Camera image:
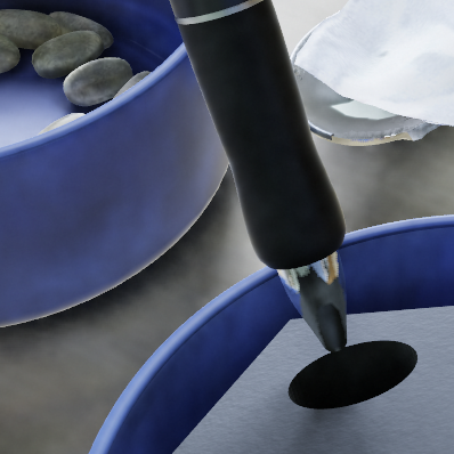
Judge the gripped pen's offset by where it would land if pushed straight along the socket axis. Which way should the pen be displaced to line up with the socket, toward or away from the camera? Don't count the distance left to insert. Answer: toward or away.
toward
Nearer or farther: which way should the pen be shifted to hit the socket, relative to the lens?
Nearer
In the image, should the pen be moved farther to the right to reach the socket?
Yes
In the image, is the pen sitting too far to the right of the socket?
No
